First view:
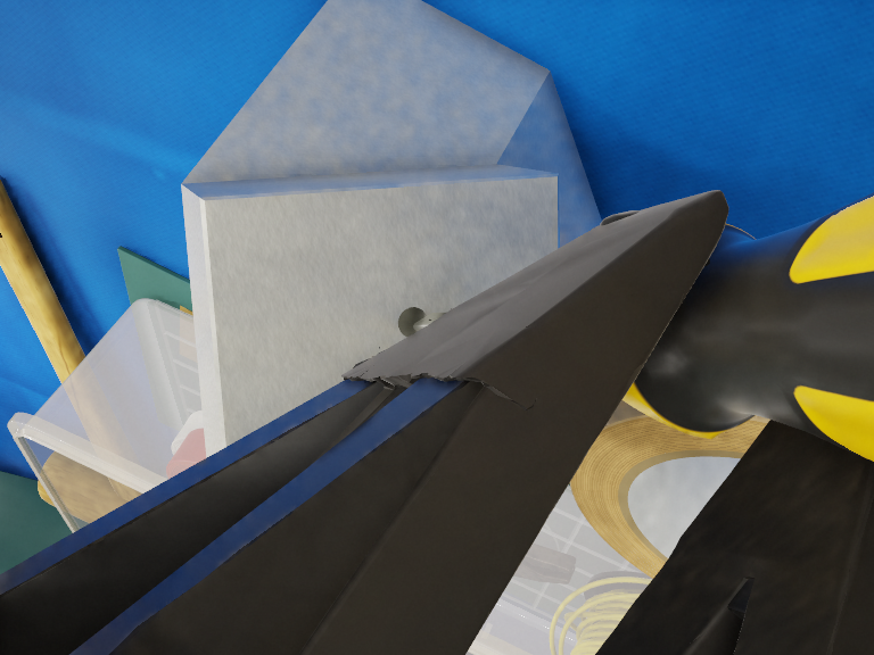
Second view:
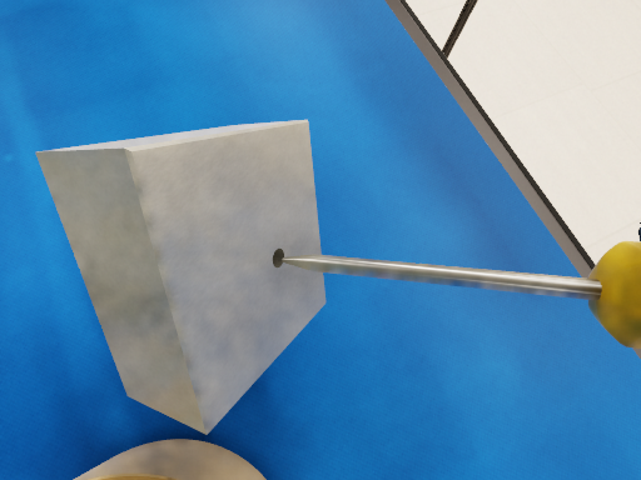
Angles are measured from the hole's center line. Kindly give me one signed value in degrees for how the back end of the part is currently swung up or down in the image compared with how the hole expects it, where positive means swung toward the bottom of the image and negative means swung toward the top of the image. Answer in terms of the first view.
-11.3°

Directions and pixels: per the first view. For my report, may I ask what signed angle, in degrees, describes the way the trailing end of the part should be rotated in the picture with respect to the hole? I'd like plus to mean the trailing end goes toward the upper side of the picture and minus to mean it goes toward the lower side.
-11.3°

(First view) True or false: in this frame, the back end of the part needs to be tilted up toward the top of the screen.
False

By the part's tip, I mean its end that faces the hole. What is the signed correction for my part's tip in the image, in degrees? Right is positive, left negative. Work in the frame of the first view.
2.8°

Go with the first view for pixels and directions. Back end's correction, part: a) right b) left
b

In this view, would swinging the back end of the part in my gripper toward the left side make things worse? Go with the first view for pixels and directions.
No
